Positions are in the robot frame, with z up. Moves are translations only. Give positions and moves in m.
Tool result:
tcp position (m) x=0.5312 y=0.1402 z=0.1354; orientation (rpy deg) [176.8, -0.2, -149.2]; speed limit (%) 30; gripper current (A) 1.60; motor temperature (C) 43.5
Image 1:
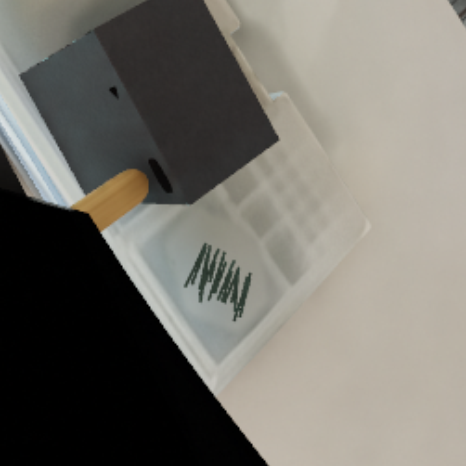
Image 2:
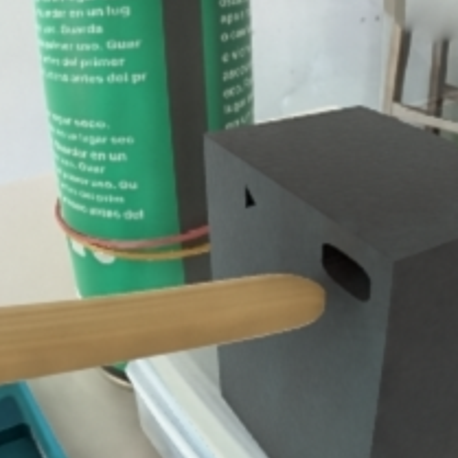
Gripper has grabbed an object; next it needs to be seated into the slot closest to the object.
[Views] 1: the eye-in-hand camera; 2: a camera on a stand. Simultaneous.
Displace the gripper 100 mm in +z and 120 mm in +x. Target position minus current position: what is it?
x=0.1200 y=0.0000 z=0.1000
